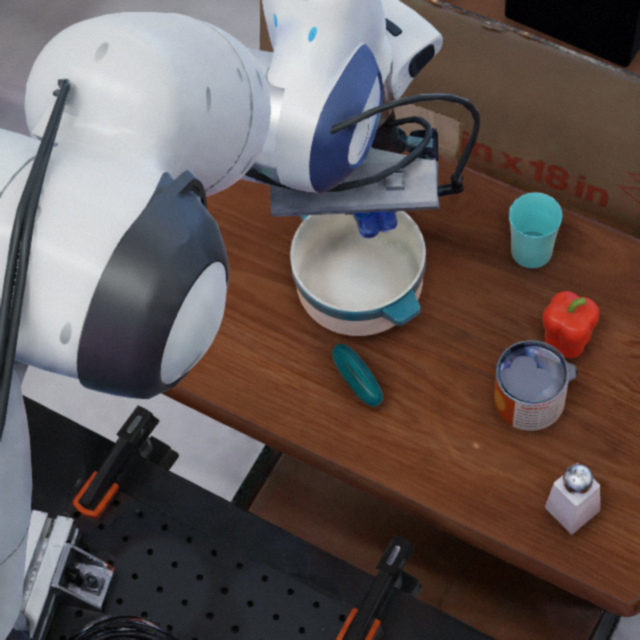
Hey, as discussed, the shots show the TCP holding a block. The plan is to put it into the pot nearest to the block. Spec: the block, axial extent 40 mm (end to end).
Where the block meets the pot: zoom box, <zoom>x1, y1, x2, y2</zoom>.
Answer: <zoom>260, 120, 540, 400</zoom>
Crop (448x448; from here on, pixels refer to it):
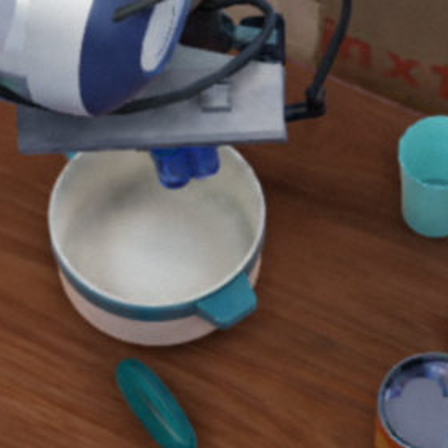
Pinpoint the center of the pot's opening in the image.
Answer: (156, 211)
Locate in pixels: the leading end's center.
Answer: (184, 157)
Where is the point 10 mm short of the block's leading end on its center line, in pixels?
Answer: (182, 149)
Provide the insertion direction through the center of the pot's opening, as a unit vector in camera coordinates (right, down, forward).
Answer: [0.06, 0.48, 0.87]
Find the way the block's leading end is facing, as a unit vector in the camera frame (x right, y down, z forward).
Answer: [0.15, 0.42, 0.90]
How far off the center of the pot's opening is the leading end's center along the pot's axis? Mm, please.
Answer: 18.6 mm
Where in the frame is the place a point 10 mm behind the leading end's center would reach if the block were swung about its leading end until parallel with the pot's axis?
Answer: (183, 148)
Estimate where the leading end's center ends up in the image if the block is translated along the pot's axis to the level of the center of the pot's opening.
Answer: (185, 174)
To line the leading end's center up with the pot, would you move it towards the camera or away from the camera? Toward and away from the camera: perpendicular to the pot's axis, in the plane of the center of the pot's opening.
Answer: Towards
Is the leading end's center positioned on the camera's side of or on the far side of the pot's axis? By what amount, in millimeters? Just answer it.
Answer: Far side, 23.8 mm
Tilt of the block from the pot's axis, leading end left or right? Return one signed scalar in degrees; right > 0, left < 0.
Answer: +5
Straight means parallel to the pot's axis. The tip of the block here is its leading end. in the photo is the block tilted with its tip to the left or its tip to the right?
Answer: right
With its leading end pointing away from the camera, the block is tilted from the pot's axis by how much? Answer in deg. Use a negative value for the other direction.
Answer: +4
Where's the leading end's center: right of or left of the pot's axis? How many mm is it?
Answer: Right, 18.1 mm
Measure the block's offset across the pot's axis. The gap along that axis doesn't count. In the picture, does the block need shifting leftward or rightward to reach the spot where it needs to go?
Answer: It needs shifting leftward.
